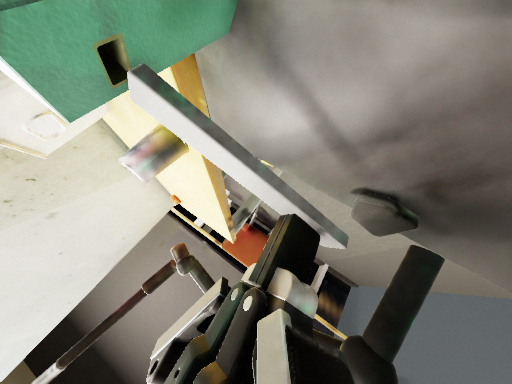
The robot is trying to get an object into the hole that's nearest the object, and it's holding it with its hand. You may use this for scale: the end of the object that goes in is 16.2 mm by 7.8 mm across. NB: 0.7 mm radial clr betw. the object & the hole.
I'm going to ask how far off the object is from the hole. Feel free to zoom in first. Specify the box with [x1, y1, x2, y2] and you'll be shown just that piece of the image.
[20, 0, 230, 210]
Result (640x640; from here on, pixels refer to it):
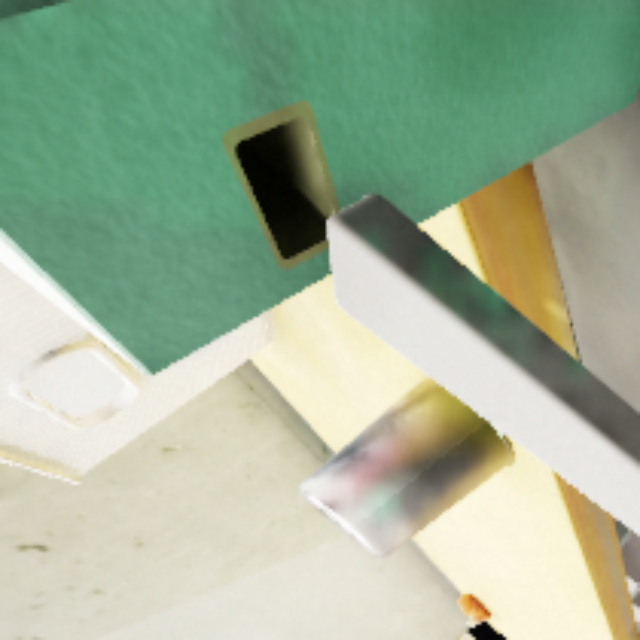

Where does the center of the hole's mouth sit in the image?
x=294, y=194

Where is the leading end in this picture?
x=347, y=247

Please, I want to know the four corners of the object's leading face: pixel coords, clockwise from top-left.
x=312, y=209, x=365, y=179, x=374, y=276, x=332, y=305

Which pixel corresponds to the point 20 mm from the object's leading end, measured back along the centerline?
x=487, y=359

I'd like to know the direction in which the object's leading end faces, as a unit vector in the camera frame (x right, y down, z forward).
[-0.76, -0.59, -0.28]

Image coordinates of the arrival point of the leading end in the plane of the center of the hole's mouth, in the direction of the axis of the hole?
x=284, y=188

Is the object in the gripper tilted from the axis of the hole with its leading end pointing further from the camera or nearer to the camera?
nearer

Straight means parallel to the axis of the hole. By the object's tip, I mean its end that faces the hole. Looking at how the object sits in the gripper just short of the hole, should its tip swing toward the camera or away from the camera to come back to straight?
Its tip should swing 3° away from the camera.

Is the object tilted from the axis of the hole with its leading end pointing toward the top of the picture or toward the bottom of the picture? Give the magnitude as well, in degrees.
5° down

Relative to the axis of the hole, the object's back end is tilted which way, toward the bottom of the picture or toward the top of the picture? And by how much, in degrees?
5° up

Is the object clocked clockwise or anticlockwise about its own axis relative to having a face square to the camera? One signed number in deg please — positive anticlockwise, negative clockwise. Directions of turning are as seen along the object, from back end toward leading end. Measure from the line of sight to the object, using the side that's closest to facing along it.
-32

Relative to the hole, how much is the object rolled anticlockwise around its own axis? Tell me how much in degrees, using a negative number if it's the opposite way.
-6

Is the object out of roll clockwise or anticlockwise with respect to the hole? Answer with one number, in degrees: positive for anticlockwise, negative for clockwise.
-6

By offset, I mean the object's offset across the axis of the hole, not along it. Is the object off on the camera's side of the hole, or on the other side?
the camera's side

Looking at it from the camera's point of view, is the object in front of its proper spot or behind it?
front
